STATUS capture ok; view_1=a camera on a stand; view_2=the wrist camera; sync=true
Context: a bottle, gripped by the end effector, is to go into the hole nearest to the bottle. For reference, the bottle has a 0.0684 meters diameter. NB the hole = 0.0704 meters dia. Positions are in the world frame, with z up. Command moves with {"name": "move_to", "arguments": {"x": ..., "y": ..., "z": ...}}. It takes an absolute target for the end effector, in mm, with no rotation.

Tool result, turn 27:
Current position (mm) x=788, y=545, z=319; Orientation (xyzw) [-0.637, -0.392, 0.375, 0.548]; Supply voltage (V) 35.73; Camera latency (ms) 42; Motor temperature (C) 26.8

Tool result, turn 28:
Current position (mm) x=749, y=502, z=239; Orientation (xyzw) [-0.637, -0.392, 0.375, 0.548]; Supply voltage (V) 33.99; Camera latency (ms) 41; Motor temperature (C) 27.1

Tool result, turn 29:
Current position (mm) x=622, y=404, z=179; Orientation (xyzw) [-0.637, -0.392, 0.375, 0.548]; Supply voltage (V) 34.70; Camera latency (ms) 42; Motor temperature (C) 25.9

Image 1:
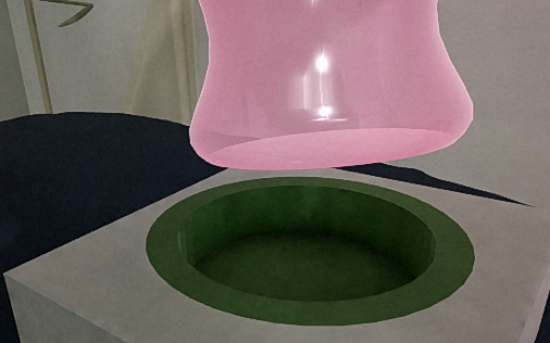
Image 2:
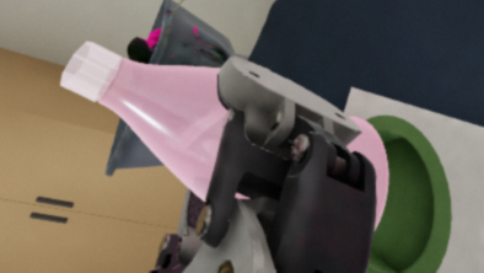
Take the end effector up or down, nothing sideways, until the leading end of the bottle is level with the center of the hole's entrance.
{"name": "move_to", "arguments": {"x": 622, "y": 404, "z": 154}}

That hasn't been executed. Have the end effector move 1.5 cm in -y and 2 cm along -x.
{"name": "move_to", "arguments": {"x": 602, "y": 389, "z": 179}}
